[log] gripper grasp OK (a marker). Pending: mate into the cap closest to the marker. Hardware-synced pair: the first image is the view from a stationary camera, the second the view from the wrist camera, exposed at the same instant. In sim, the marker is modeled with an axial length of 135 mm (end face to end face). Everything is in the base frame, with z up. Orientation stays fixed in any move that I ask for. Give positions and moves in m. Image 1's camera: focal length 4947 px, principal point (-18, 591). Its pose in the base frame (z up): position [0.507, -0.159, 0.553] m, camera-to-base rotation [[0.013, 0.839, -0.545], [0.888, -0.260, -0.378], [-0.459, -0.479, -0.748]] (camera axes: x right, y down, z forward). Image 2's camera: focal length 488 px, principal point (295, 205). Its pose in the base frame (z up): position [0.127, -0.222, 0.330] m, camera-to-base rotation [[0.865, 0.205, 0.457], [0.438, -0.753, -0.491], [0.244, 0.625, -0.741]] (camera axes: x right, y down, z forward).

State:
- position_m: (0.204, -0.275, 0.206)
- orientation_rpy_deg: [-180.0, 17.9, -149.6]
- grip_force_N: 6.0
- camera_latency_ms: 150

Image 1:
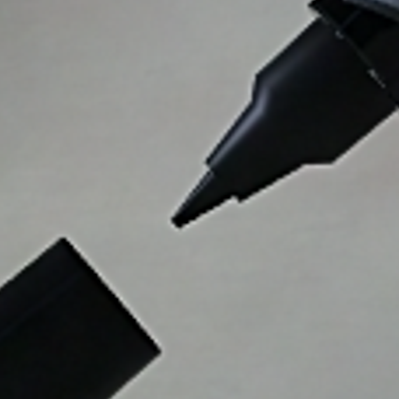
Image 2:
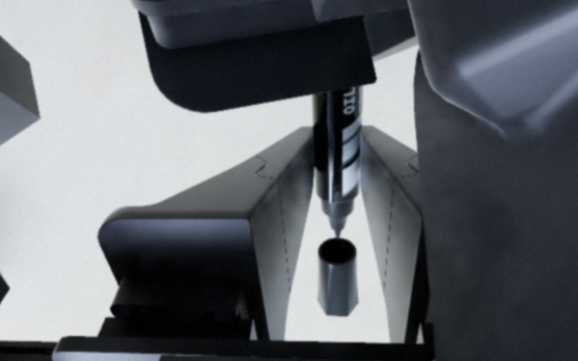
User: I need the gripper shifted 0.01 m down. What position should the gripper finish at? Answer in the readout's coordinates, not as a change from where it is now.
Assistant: (0.204, -0.275, 0.196)
